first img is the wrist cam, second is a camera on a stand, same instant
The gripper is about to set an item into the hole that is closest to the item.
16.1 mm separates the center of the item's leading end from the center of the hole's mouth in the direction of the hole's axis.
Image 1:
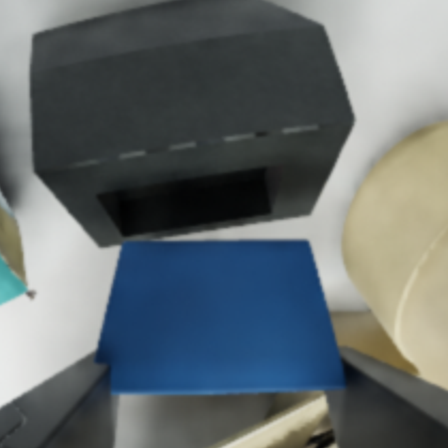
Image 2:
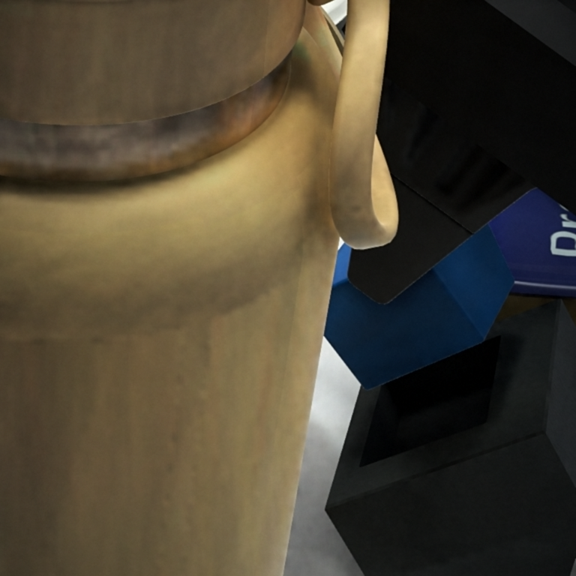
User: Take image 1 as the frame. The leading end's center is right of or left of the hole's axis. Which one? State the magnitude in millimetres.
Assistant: right, 2.1 mm

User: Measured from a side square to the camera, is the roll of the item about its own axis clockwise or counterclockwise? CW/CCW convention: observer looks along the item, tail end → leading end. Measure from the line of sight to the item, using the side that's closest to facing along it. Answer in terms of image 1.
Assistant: clockwise

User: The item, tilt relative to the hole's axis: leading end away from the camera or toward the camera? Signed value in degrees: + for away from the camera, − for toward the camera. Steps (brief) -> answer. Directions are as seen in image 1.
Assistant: If it were straight, the item would be seen about 76° from end-on
It's seen about 80° from end-on
Its tail end leans 80 - 76 = 4° away from the camera, so its leading end points toward the camera
Final answer: -4

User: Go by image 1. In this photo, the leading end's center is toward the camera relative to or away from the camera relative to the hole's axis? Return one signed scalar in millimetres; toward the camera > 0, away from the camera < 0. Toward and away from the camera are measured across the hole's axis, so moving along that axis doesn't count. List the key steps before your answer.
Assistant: Image 1: leading end at (211, 255), hole at (194, 204)
Image 2: leading end at (442, 336), hole at (431, 399)
Let g be the gap along the axis, d the offset away from image 1's camera, and s the offset to the right in image 1
s ≈ 2.1 mm
In image 1 it looks 11.4 mm out along the axis: 0.94 g + 0.34 d = 11.4
In image 2 it looks 9.8 mm across the axis (right is positive): -0.94 d - 0.35 s = 9.8
Solving: g = 16.2 mm, d = -11.2 mm
Final answer: +11.2

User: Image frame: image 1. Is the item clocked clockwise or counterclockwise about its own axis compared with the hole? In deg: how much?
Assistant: clockwise, 4°

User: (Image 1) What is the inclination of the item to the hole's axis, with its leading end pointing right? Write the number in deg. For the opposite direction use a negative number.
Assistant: +8

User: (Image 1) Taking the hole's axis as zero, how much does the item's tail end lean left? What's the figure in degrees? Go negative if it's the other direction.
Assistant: +8

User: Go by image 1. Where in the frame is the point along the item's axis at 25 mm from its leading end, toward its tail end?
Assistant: (213, 370)

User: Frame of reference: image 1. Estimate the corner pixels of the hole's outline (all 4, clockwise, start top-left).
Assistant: (95, 194), (285, 164), (271, 214), (123, 237)

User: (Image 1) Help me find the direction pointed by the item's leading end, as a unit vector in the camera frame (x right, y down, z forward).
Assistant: [0.00, -0.99, 0.14]

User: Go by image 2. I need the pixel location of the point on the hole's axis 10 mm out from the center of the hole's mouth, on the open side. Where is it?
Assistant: (413, 367)

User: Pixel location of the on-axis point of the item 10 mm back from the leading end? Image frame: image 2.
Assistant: (422, 301)

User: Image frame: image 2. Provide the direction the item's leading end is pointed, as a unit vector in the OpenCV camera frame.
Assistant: [0.50, 0.84, 0.20]

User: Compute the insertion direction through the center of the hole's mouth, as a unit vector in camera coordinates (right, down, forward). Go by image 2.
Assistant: [0.48, 0.81, 0.34]

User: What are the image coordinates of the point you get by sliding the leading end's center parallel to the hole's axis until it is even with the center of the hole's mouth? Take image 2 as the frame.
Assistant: (471, 389)

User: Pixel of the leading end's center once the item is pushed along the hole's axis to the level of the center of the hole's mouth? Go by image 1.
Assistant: (200, 186)

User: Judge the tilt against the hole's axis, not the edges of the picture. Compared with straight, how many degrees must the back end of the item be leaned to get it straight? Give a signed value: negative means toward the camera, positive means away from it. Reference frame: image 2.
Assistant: -8°

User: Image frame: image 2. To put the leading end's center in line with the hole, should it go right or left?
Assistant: left

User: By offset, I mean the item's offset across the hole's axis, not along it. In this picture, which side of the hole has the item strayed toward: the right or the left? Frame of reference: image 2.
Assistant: It has strayed toward the right.
